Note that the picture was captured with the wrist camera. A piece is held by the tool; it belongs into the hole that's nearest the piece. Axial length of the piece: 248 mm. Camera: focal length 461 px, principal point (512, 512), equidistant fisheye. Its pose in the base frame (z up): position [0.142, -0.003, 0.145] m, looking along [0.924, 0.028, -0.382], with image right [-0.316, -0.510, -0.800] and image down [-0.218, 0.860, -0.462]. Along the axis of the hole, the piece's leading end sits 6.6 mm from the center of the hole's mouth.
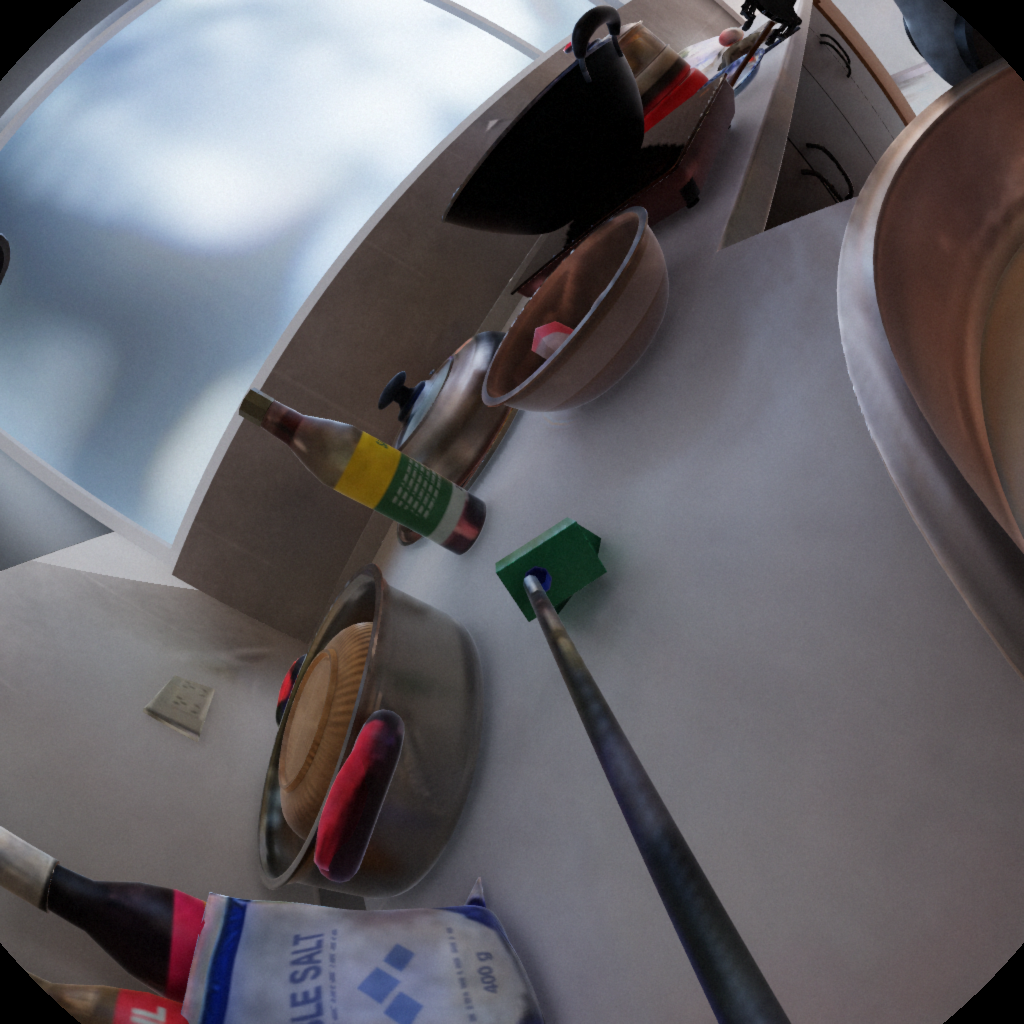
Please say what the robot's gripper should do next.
Shift the piece 3.9 mm right. Then guide it straight in.
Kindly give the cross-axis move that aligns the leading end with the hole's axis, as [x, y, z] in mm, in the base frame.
[-1.1, -1.7, -3.3]
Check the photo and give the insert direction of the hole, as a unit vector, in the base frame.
[0.95, 0.00, -0.32]
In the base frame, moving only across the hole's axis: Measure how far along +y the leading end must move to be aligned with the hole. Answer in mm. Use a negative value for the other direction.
-1.7
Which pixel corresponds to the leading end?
(531, 583)
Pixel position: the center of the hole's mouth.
(537, 580)
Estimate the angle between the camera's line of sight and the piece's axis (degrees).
15
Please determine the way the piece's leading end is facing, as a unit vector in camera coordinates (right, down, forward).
[-0.07, -0.08, 0.99]
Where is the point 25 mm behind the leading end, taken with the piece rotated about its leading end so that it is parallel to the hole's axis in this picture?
(535, 595)
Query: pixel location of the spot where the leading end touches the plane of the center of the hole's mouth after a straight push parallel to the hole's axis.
(529, 580)
